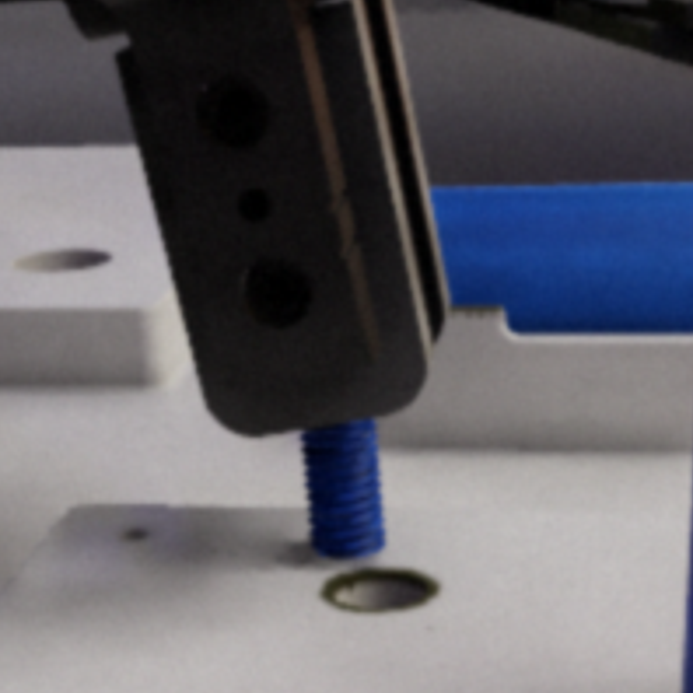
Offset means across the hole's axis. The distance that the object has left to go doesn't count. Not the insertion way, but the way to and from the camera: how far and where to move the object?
10 mm closer to the camera
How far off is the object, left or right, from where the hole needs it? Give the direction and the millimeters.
3 mm left
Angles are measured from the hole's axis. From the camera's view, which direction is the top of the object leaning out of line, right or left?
Left
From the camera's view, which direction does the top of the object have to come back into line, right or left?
Right
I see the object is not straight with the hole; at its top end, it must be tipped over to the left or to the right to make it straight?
It must be tipped to the right.
